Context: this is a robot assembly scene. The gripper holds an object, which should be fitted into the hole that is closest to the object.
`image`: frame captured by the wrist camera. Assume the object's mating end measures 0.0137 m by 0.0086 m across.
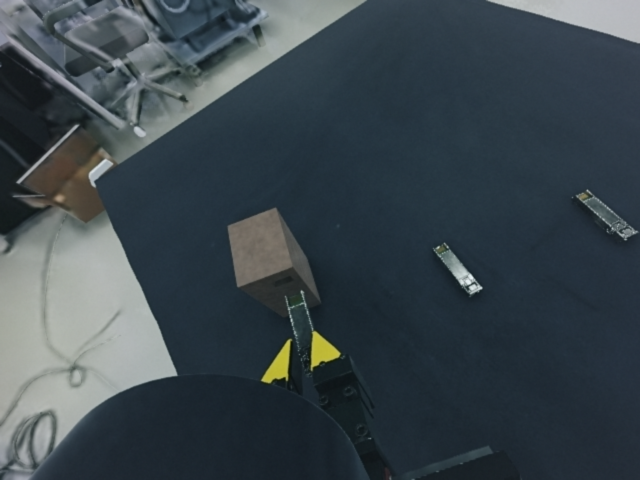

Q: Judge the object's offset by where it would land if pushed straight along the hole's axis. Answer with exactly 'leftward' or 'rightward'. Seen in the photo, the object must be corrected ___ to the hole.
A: leftward
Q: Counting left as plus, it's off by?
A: -6.3 mm
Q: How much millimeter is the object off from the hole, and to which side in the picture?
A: 6.3 mm to the right
